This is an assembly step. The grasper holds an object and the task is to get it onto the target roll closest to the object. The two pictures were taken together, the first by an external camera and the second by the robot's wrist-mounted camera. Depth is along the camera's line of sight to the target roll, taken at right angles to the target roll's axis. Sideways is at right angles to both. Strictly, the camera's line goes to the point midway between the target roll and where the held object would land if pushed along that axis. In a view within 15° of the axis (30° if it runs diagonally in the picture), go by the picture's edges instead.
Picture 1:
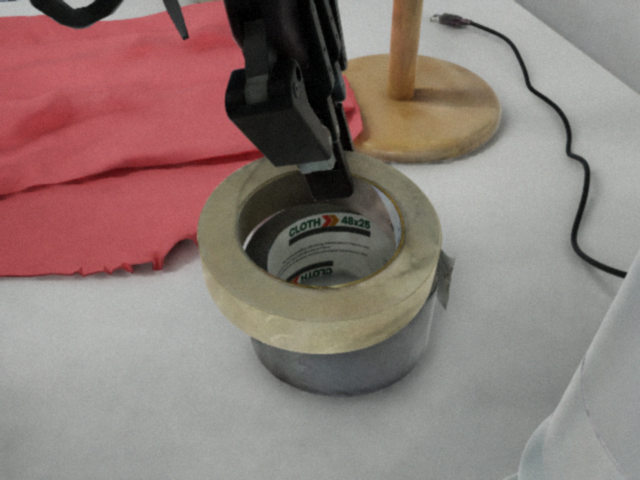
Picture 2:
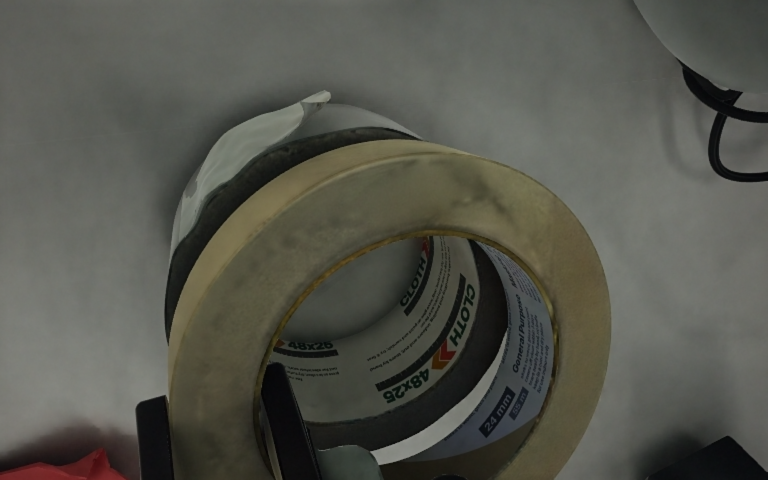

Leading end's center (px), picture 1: [318, 257]
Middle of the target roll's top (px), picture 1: [340, 258]
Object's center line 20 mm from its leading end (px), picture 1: [319, 229]
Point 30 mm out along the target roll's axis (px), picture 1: [340, 213]
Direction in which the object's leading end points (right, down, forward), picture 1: [-0.04, 0.68, 0.73]
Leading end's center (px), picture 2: [386, 345]
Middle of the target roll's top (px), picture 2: [355, 309]
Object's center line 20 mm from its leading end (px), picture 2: [413, 379]
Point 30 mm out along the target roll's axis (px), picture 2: [386, 365]
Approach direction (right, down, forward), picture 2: [-0.28, -0.33, 0.90]
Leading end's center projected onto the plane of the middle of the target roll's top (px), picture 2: [380, 336]
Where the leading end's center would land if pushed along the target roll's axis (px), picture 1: [318, 264]
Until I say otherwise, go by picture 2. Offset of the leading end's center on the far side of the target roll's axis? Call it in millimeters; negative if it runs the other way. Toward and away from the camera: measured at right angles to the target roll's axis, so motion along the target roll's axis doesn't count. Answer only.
12
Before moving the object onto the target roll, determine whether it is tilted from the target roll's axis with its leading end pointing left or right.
Left
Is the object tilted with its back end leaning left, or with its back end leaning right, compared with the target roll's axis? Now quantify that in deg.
Right, 5°
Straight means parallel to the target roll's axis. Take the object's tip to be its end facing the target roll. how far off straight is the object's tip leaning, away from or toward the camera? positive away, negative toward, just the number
+2°
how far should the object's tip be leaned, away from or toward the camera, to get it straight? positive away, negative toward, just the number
-2°
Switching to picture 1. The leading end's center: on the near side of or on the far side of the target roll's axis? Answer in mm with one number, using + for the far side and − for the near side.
-5
